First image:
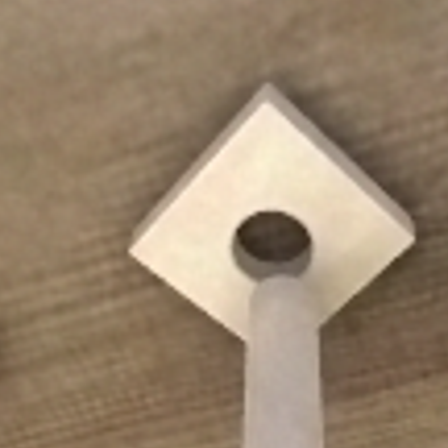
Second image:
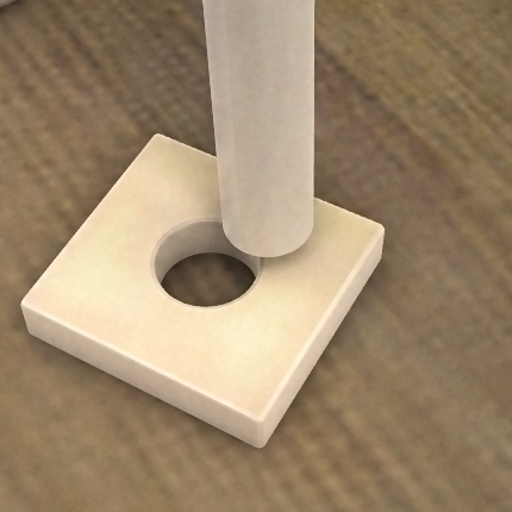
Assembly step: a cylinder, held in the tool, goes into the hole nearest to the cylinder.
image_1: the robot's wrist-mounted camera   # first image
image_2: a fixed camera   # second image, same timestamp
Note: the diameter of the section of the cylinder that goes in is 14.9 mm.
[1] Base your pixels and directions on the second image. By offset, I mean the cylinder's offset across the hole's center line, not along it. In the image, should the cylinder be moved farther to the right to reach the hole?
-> No
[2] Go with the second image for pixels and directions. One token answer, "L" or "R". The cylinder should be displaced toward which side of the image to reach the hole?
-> L
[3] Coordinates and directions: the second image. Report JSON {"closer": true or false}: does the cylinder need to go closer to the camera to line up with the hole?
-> {"closer": true}
